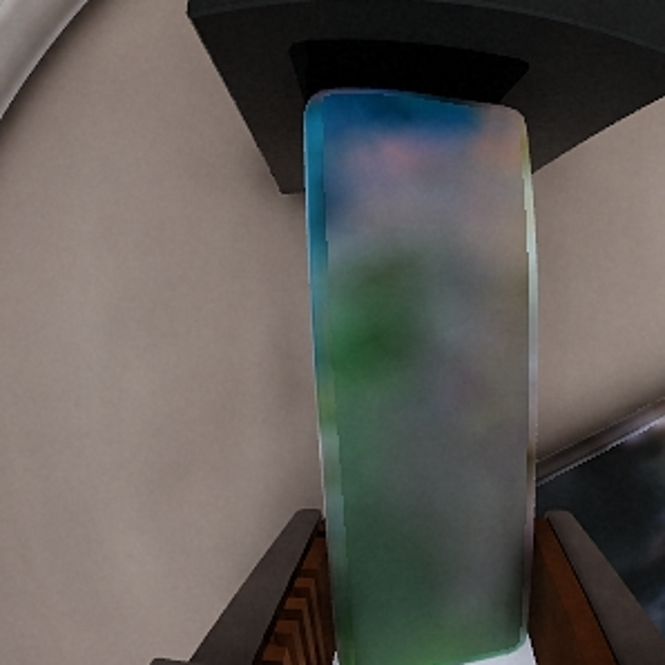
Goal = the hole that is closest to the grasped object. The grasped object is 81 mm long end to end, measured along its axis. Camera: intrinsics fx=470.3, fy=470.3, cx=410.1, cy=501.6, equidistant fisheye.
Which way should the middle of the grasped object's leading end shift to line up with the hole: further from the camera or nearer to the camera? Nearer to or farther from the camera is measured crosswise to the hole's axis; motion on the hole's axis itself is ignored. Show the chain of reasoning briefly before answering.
Leading end at (411, 125), hole at (406, 80)
Gap along the axis ≈ 5.8 mm
Pushed straight in, it lands at (410, 93)
Its miss has a component of 13.7 px further from the camera
Scale that way ≈ 2.76 px/mm
Offset = 13.7 / 2.76 = 5.0 mm
=> nearer
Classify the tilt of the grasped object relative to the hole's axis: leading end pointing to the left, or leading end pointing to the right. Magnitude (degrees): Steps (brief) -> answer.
Leading end at (411, 125)
50 mm back along its center line: (426, 446)
If it were straight, that would be at (421, 436)
The difference has a component of 4.7 px to the right
At about 6.65 px/mm, that's 4.7 / 6.65 = 0.7 mm
Its tail end leans asin(0.7 / 50) = 1° that way, so its leading end points to the left
=> left, 1 degree
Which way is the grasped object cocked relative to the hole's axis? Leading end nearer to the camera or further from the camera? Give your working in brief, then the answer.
If it were straight, the grasped object would be seen about 67° from end-on
It's seen about 58° from end-on
Its tail end leans 67 - 58 = 9° nearer to the camera, so its leading end points further from the camera
=> further
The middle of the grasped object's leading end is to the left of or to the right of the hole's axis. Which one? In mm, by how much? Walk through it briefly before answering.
Leading end at (411, 125), hole at (406, 80)
Gap along the axis ≈ 5.8 mm
Pushed straight in, it lands at (410, 93)
Its miss has a component of 3.9 px to the right
Scale that way ≈ 6.82 px/mm
Offset = 3.9 / 6.82 = 0.6 mm
=> right, 0.6 mm
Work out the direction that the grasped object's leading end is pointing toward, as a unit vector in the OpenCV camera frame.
[-0.04, -0.97, -0.23]
